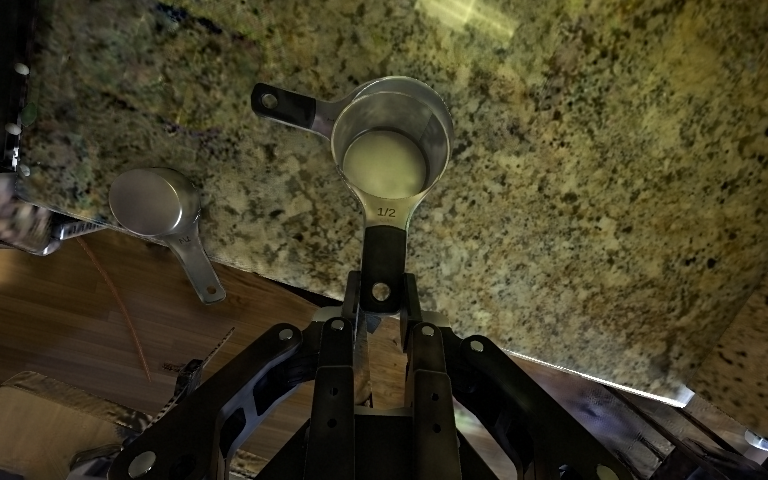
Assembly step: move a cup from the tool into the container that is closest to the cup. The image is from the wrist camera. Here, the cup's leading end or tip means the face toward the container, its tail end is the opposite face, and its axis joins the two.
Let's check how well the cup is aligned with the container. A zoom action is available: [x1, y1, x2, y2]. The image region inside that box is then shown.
[250, 0, 540, 290]
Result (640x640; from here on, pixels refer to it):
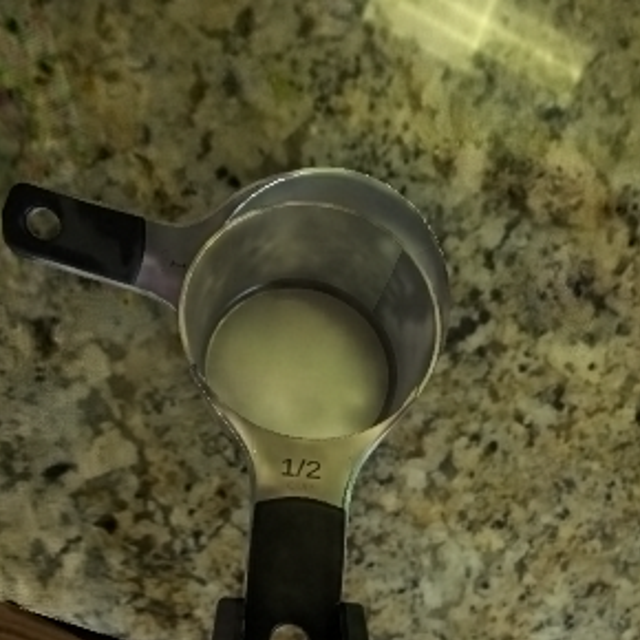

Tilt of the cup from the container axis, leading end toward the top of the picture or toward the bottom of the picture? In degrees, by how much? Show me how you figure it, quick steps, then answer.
Leading end at [299, 372]
30 mm back along its center line: [310, 326]
If it were straight, that would be at [310, 373]
The difference has a component of 48.1 px toward the top of the picture
At about 3.73 px/mm, that's 48.1 / 3.73 = 12.9 mm
Its tail end leans asin(12.9 / 30) = 25° that way, so its leading end points toward the bottom of the picture
Answer: 25° down

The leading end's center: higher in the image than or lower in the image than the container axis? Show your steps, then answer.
Leading end at [299, 372], container at [326, 309]
Gap along the axis ≈ 13.6 mm
Pushed straight in, it lands at [294, 371]
Its miss has a component of 62.5 px toward the bottom of the picture
Scale that way ≈ 3.05 px/mm
Offset = 62.5 / 3.05 = 20.5 mm
Answer: Lower

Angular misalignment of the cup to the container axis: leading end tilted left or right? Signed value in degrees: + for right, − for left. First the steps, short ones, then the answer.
Leading end at [299, 372]
30 mm back along its center line: [310, 326]
If it were straight, that would be at [310, 373]
The difference has a component of 0.6 px right
At about 3.56 px/mm, that's 0.6 / 3.56 = 0.2 mm
Its tail end leans asin(0.2 / 30) = 0° that way
Answer: 0

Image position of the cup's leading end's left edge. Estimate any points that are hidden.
[199, 372]

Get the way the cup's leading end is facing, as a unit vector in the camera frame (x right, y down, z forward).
[-0.10, 0.19, 0.98]

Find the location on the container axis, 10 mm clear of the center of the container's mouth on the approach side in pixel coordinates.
[330, 306]
